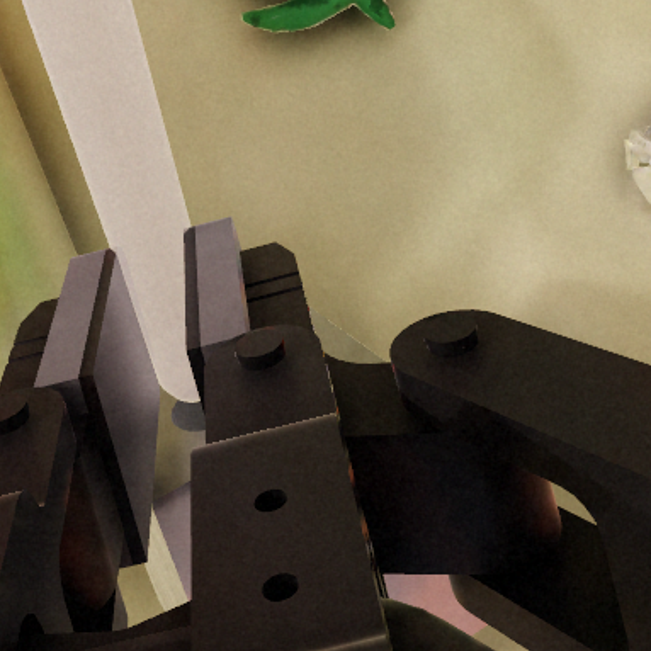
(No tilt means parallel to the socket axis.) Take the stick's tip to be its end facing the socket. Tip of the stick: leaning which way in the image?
Left
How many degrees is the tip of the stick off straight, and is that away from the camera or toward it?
5°, away from the camera
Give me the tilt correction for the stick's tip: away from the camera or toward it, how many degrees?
Toward the camera, 5°
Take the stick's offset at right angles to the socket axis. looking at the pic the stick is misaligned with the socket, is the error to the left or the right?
to the left
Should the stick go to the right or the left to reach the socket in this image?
The right
